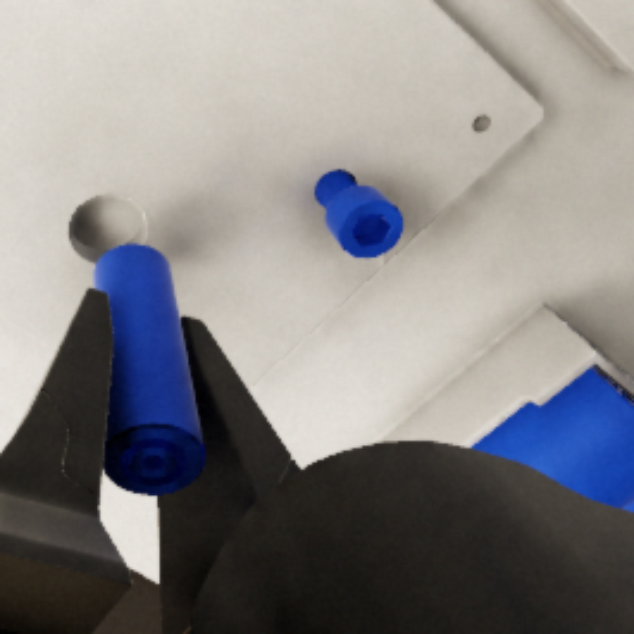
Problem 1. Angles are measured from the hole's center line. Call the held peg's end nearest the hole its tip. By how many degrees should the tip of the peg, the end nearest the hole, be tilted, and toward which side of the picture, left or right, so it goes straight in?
5° to the left
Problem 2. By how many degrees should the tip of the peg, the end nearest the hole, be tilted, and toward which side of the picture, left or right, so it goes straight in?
5° to the left
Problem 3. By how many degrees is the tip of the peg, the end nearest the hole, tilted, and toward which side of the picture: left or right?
5° to the right
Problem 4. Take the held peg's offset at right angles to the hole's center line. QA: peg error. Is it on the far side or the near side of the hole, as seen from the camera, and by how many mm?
Far side, 5 mm
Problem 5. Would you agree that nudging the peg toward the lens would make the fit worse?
No
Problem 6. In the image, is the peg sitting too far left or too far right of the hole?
Right
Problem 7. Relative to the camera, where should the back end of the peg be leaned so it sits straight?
Toward the camera
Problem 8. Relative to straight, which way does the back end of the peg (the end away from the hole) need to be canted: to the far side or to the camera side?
Camera side
